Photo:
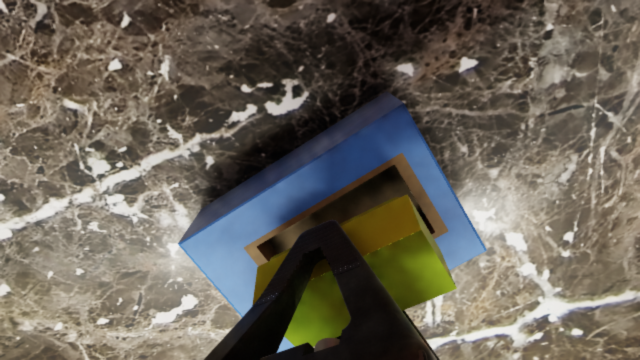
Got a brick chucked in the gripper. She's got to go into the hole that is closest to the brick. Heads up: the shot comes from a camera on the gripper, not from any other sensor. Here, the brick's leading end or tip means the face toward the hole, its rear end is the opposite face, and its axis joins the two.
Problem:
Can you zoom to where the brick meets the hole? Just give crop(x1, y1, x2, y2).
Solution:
crop(200, 0, 560, 360)
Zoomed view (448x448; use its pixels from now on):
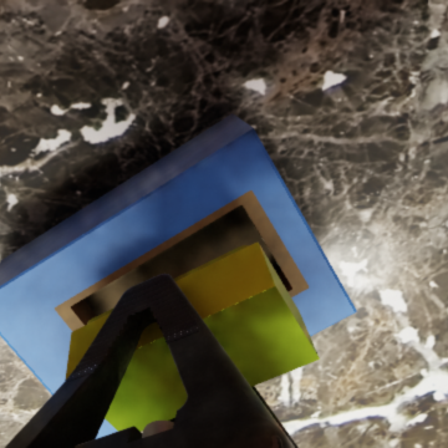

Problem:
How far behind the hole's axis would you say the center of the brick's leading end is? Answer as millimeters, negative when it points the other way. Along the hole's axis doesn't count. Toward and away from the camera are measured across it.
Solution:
-3.2

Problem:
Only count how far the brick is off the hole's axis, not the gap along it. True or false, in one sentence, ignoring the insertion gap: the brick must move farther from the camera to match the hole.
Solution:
True, it must move farther from the camera.
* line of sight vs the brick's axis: 44°

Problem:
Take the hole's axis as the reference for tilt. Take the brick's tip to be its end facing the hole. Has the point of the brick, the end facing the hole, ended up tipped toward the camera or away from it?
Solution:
Toward the camera

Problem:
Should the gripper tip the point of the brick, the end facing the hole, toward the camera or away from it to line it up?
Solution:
Away from it
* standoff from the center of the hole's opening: 14.1 mm

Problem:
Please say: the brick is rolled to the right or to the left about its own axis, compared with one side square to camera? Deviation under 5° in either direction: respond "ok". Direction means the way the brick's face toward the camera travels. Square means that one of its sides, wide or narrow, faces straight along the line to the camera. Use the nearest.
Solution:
left
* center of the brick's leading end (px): (183, 310)
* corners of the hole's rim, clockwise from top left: (69, 307), (241, 204), (293, 288), (128, 380)
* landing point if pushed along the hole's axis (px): (179, 289)
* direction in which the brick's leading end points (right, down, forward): [-0.04, -0.55, 0.84]

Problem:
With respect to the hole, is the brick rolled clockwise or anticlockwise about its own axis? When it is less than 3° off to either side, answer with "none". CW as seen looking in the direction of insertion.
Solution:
none
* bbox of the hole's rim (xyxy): [69, 204, 293, 380]
